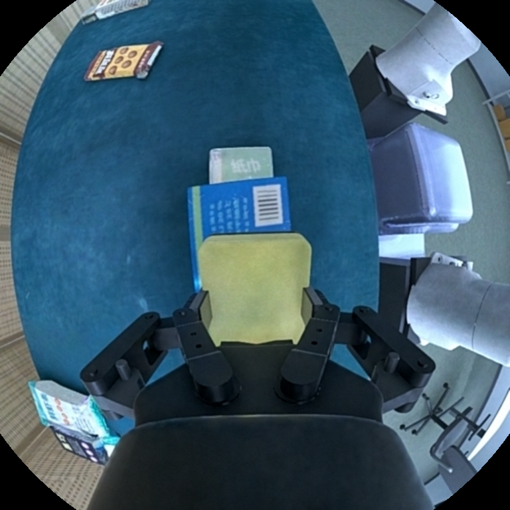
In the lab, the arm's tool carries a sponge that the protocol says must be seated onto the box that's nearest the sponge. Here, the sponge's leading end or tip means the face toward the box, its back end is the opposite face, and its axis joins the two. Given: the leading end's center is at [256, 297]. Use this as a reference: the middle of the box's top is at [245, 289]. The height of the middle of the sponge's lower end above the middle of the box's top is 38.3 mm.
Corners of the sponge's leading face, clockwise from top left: [204, 233], [303, 230], [295, 344], [219, 347]
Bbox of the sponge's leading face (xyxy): [204, 230, 303, 347]
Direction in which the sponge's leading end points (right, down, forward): [-0.01, -0.32, 0.95]
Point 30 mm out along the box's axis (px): [247, 296]
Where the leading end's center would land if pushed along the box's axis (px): [252, 288]
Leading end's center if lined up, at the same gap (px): [248, 298]
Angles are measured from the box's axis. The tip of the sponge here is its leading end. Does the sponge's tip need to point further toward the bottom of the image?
Yes
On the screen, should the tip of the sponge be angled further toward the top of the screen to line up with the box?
No
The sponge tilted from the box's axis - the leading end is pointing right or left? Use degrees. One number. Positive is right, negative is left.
5
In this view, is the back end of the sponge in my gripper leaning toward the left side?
Yes
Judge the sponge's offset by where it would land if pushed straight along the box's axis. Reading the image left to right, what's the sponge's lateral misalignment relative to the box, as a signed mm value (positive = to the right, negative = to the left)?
+6.5 mm
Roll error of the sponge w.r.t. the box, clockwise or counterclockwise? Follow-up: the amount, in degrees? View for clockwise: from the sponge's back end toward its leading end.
Clockwise, 2 deg
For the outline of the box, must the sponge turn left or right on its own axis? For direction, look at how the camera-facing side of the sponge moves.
Left
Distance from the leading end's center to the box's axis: 6.5 mm
